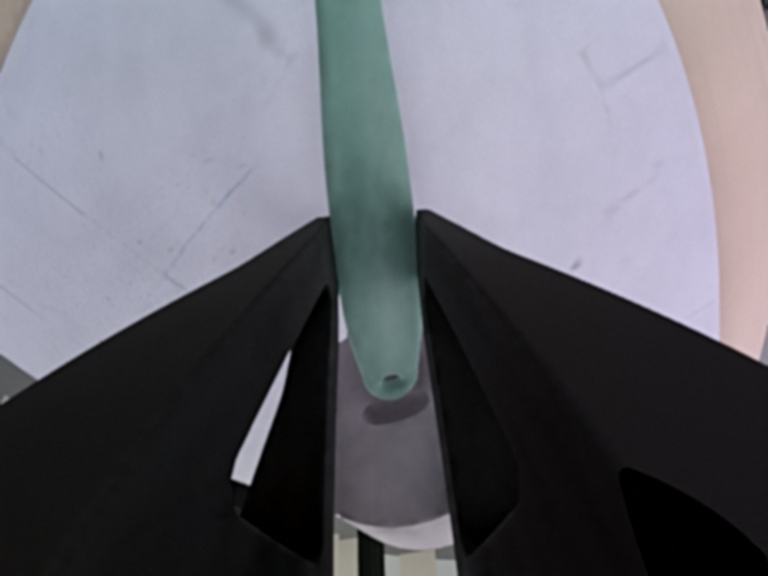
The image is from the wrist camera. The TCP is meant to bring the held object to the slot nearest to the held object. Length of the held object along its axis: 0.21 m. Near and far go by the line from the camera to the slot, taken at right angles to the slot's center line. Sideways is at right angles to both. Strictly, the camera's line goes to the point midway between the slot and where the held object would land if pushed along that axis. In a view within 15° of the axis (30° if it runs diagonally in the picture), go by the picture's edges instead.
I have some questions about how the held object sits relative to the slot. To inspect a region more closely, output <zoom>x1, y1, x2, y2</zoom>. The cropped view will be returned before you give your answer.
<zoom>150, 150, 480, 480</zoom>
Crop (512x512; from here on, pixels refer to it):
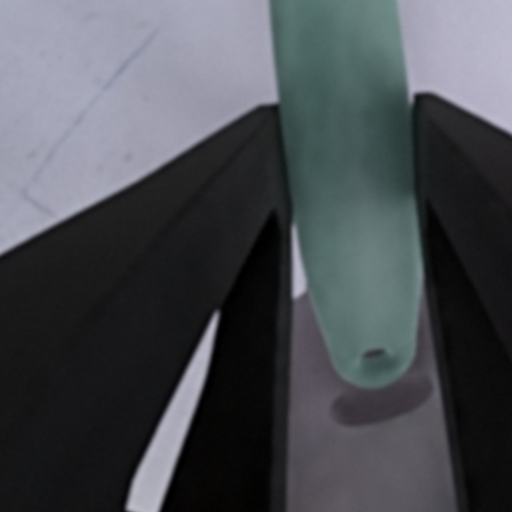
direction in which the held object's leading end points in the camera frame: [0.09, 0.85, 0.52]
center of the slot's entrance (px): [381, 399]
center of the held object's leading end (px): [376, 383]
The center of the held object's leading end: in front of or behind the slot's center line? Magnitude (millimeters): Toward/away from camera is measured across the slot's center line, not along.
behind, 2.1 mm
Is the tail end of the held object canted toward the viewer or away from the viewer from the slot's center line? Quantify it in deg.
away, 7°
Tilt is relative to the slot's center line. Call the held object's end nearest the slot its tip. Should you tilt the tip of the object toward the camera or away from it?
away
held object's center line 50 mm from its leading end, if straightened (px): [276, 177]
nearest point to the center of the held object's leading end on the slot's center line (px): [378, 393]
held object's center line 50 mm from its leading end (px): [347, 127]
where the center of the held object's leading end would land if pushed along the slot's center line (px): [379, 389]
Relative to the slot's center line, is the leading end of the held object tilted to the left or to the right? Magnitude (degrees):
left, 13°
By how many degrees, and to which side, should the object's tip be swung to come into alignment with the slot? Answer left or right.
13 degrees, right
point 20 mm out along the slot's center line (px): [350, 339]
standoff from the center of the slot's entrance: 2.3 mm
